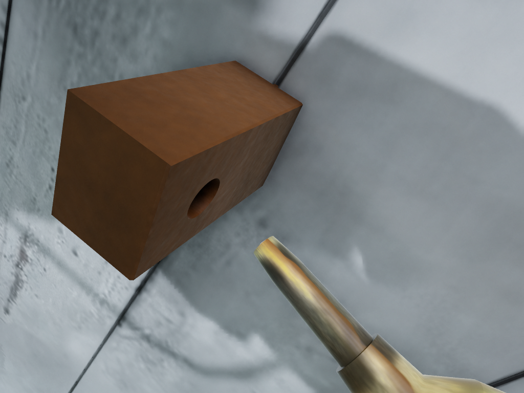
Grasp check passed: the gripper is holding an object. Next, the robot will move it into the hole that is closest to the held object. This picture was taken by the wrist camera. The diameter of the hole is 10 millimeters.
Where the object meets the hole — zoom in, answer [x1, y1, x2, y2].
[140, 143, 390, 393]
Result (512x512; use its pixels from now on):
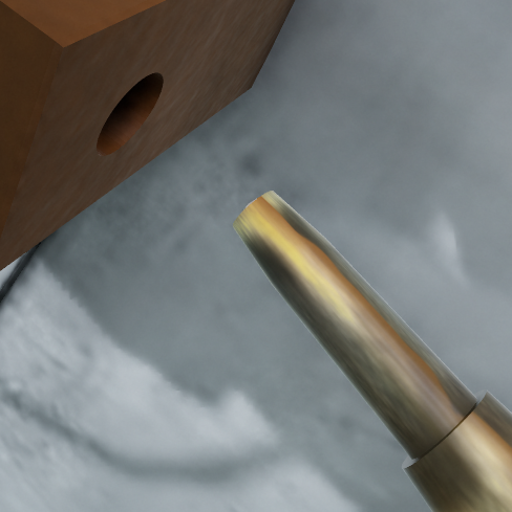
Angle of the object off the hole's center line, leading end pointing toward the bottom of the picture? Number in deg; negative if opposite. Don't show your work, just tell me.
-12
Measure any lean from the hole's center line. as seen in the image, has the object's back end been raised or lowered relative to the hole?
it's been lowered.
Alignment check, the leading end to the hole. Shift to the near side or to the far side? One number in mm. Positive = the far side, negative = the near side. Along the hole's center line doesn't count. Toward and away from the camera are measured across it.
-7.1
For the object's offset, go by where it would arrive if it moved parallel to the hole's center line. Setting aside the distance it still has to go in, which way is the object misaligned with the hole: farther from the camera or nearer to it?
Farther
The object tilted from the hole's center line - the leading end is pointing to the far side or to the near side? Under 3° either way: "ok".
Far side
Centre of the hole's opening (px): (130,114)
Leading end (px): (248,203)
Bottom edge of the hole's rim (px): (99,155)
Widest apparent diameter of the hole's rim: 102 px
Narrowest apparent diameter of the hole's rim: 32 px
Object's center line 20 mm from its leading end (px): (380,357)
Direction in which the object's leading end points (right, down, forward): [-0.64, -0.71, 0.31]
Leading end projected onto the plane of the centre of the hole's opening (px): (146,128)
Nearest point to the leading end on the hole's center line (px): (240,196)
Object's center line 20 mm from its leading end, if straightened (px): (409,322)
